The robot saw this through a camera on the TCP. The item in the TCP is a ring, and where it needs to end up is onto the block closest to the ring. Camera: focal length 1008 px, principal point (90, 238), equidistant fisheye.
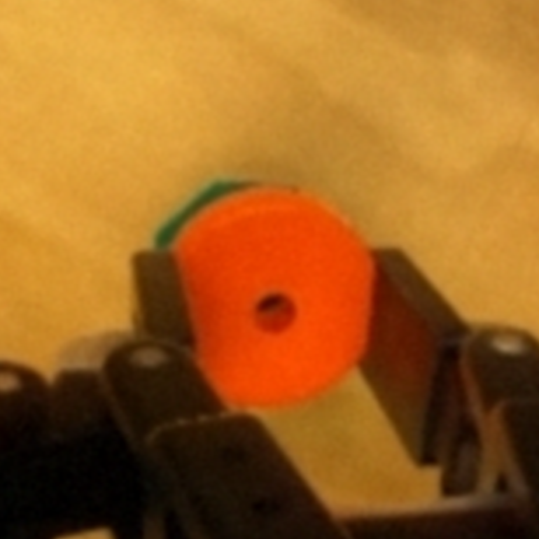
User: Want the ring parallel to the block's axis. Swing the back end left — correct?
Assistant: yes
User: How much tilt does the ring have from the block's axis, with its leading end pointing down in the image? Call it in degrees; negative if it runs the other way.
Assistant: -15.3
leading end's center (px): (263, 289)
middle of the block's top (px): (247, 281)
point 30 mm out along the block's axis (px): (258, 302)
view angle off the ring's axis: 24.9 degrees
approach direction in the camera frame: [0.10, -0.07, 0.99]
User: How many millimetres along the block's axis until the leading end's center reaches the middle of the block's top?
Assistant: Hard to tell when looking along the axis: about 8 to 28 mm. A look from the side would help.
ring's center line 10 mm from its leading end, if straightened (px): (268, 296)
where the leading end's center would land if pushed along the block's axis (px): (257, 278)
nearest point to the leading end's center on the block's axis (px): (253, 292)
